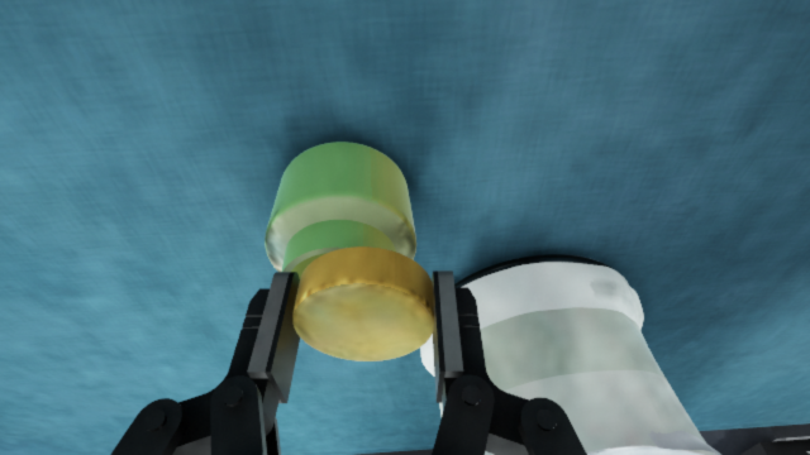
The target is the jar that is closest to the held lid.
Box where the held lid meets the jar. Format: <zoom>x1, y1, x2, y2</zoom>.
<zoom>230, 140, 490, 400</zoom>
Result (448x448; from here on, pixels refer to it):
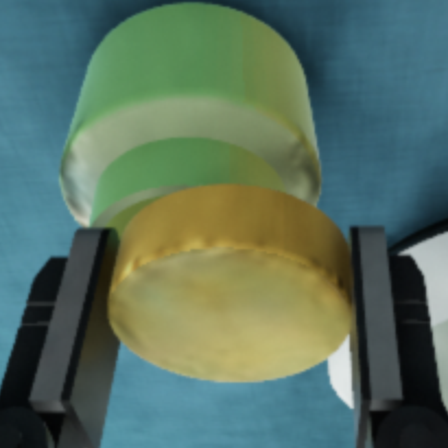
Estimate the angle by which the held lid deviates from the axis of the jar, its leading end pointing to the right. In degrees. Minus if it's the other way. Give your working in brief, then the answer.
Leading end at (235, 261)
10 mm back along its center line: (232, 302)
If it were straight, that would be at (235, 302)
The difference has a component of 3.2 px to the left
At about 5.12 px/mm, that's 3.2 / 5.12 = 0.6 mm
Its rear end leans asin(0.6 / 10) = 3° that way, so its leading end points to the right
=> 3
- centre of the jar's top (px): (189, 253)
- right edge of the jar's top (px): (290, 253)
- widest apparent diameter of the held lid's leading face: 230 px
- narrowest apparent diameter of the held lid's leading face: 140 px
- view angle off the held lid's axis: 53 degrees
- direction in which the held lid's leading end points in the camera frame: [0.00, -0.70, 0.71]
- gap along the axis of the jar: 3.1 mm
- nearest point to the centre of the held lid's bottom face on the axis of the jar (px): (189, 265)
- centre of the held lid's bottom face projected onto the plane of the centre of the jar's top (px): (235, 249)
